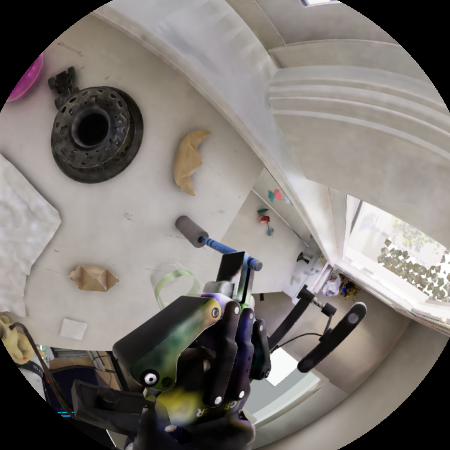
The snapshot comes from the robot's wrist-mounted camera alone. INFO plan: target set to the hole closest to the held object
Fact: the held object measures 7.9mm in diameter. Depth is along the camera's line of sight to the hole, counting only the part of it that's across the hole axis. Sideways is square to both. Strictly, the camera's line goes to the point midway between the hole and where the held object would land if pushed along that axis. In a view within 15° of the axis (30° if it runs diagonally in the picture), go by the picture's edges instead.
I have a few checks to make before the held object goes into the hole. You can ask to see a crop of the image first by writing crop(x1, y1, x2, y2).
crop(140, 200, 240, 300)
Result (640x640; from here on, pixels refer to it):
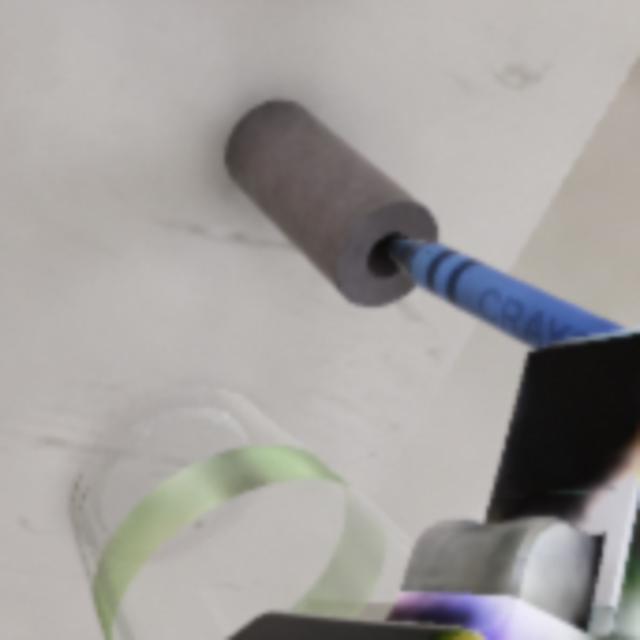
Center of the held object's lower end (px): (395, 247)
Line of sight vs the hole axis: 44.9 deg
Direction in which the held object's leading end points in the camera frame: [-0.58, -0.18, 0.79]
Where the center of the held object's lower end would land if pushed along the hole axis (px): (377, 231)

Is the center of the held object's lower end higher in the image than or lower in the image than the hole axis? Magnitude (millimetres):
1.7 mm higher

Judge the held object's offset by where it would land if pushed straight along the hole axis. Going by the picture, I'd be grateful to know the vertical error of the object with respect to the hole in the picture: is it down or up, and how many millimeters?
Up, 1.7 mm

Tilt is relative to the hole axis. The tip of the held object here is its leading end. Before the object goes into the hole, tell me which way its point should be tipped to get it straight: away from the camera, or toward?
Toward

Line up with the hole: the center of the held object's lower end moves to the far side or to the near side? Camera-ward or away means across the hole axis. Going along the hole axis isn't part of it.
Far side

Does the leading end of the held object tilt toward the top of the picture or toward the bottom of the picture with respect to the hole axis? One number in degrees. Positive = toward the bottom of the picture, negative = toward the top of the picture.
+7.7

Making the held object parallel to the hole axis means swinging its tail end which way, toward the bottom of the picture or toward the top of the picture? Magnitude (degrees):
7.7 deg down
